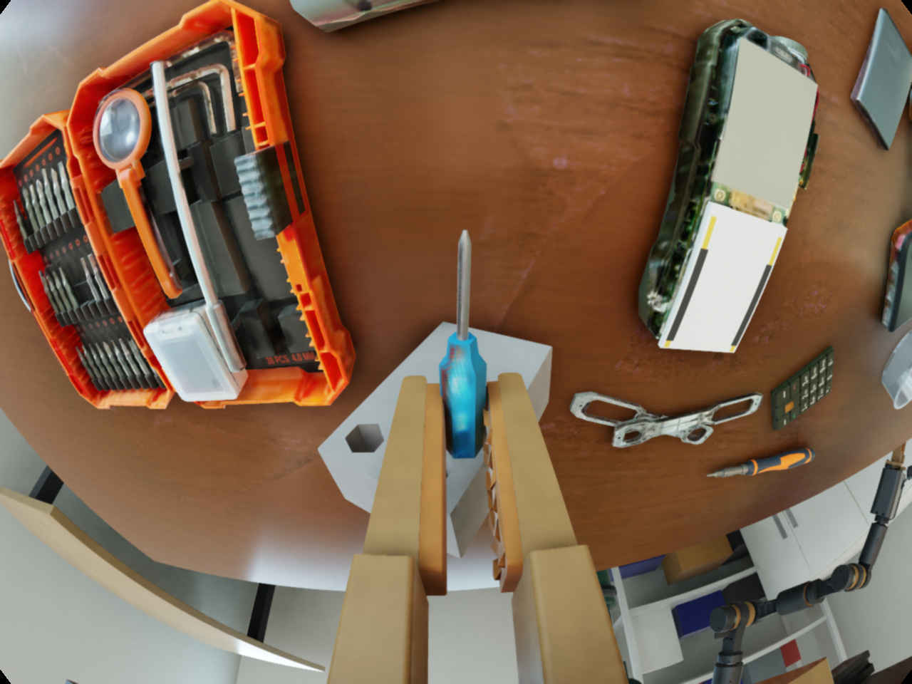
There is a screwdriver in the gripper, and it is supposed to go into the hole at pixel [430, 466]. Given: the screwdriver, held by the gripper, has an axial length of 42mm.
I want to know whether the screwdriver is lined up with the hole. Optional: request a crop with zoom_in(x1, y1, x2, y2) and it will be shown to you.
zoom_in(270, 270, 650, 650)
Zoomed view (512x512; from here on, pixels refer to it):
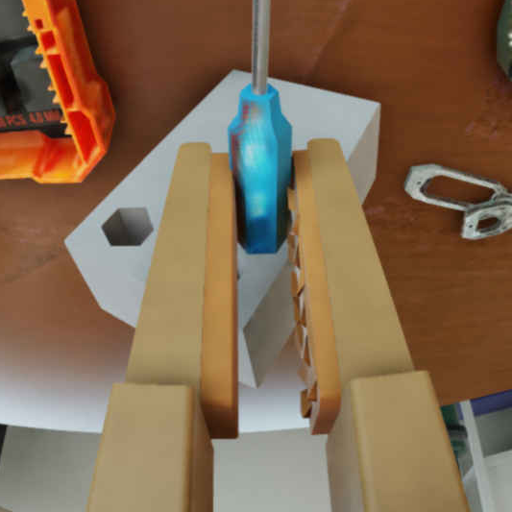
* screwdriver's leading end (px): (261,240)
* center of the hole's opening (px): (216,265)
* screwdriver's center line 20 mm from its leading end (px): (259,126)
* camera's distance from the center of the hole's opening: 9.7 cm
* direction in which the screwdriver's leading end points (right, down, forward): [0.02, 0.85, 0.52]
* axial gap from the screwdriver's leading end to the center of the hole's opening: 18 mm
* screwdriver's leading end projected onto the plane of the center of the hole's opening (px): (270,306)
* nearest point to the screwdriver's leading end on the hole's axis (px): (199,196)
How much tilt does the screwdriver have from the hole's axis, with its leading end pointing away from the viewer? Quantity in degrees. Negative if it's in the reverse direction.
-3
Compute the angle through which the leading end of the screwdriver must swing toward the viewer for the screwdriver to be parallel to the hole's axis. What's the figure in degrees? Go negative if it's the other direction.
-3
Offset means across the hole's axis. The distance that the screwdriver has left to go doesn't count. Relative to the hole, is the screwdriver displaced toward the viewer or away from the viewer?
Toward the viewer
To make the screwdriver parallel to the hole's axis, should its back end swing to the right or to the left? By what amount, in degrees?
5 degrees left
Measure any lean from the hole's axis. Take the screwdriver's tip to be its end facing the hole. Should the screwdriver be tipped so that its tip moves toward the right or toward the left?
Its tip should move toward the right.
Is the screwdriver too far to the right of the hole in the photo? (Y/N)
Y
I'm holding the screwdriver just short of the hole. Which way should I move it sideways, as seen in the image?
Left.
